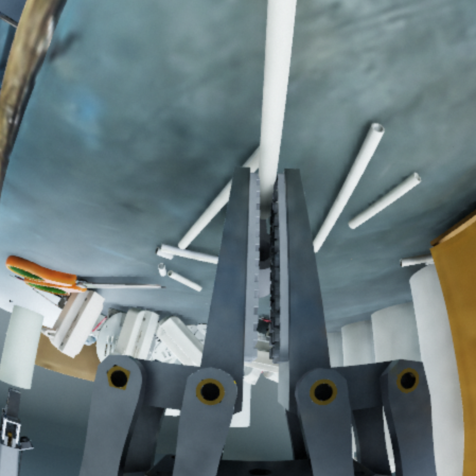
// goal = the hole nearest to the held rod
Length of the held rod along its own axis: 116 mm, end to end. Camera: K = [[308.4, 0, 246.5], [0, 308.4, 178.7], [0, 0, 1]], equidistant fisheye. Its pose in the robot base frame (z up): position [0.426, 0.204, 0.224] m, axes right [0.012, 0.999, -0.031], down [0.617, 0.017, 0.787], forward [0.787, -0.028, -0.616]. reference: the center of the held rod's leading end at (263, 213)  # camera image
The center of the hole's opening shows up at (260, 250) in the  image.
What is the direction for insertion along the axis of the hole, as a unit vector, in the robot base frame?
[1.00, 0.00, 0.00]
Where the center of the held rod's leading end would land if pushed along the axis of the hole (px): (261, 242)
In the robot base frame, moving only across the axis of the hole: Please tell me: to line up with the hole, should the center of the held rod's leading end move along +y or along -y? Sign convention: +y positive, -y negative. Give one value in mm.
-0.4
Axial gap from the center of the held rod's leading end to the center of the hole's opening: 23.8 mm
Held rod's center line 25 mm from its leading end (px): (268, 166)
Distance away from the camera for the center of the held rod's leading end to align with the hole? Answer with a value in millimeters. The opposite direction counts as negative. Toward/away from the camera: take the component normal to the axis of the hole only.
-3.6
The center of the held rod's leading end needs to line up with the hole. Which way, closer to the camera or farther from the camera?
Closer
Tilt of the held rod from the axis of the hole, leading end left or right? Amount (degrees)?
1° left
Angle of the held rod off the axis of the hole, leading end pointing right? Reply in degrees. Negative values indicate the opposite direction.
-1
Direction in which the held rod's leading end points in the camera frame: [-0.01, 0.62, 0.78]
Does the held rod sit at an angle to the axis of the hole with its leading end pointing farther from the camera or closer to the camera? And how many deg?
1° closer
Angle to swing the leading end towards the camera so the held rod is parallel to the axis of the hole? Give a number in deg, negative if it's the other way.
-1
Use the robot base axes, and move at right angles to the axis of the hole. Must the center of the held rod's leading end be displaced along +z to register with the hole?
Yes
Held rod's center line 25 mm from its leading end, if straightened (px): (266, 167)
